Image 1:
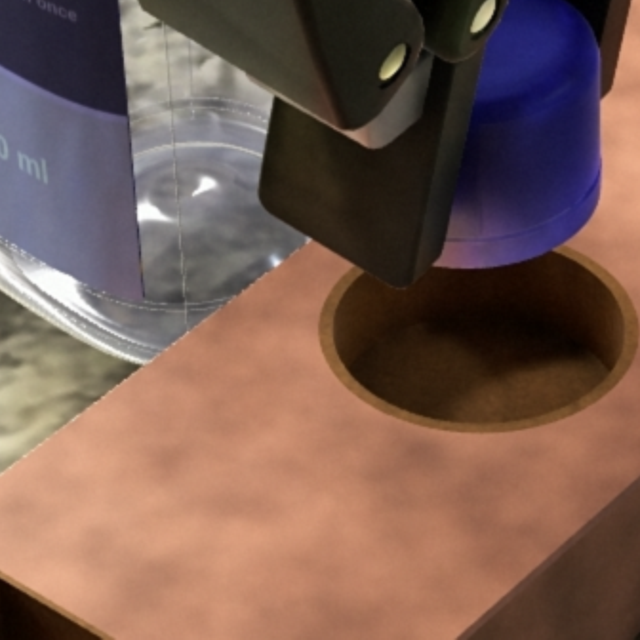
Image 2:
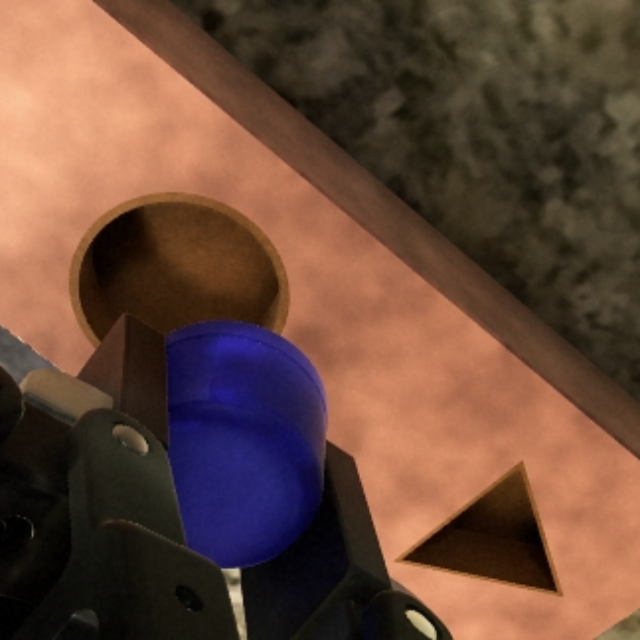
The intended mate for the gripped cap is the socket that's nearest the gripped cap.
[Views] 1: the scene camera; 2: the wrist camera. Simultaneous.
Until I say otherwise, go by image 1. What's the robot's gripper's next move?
Shift the gripped cap 12 mm further from the camera. Then slide it straight in.
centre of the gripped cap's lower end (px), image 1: (468, 187)
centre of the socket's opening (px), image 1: (478, 327)
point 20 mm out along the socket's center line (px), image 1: (479, 199)
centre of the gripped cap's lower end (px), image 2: (227, 405)
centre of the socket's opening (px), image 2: (178, 294)
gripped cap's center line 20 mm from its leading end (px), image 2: (214, 488)
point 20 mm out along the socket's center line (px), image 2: (162, 353)
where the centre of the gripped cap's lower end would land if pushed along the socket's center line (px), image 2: (243, 307)
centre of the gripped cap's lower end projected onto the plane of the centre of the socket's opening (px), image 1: (466, 389)
